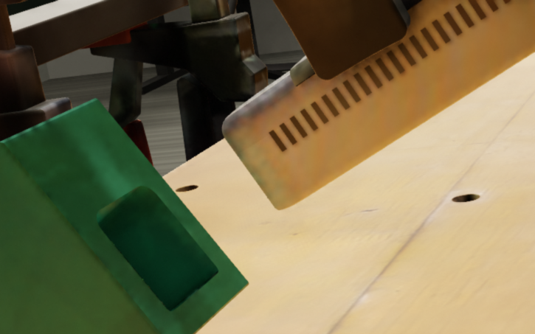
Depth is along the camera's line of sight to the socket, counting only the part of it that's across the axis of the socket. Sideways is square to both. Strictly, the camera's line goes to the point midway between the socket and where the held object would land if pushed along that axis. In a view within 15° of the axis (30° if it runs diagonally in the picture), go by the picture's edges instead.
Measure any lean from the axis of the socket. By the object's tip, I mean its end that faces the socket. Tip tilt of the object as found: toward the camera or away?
As found, the tip is tilted 4° toward the camera.
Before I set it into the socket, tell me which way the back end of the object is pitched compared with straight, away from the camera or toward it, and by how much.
Away from the camera by 4°
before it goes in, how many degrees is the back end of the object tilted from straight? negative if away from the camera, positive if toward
-4°
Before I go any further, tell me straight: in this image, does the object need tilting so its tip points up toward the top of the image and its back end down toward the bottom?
No
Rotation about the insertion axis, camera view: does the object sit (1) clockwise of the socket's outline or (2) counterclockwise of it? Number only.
2
